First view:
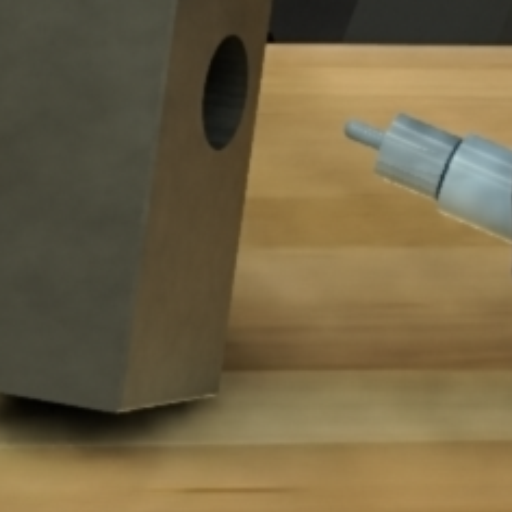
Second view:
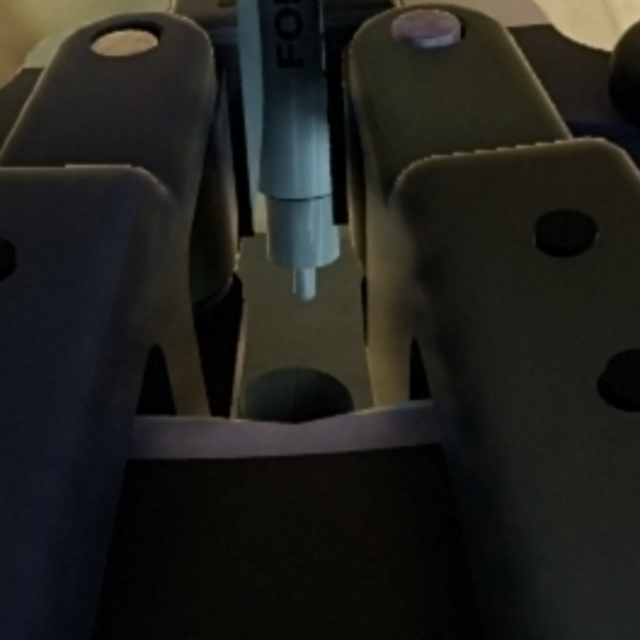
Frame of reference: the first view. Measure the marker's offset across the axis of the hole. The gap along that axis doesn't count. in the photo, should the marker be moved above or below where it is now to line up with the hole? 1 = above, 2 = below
1

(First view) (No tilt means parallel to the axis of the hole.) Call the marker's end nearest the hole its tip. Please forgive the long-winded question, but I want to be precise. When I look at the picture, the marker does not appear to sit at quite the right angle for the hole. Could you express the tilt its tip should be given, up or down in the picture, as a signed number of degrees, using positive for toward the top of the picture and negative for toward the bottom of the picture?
-14°

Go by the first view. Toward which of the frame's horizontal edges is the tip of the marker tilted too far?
Toward the top edge

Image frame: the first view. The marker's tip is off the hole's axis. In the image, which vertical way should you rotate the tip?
Down

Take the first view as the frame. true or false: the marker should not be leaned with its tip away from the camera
false

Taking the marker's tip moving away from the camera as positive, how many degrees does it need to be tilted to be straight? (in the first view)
7°
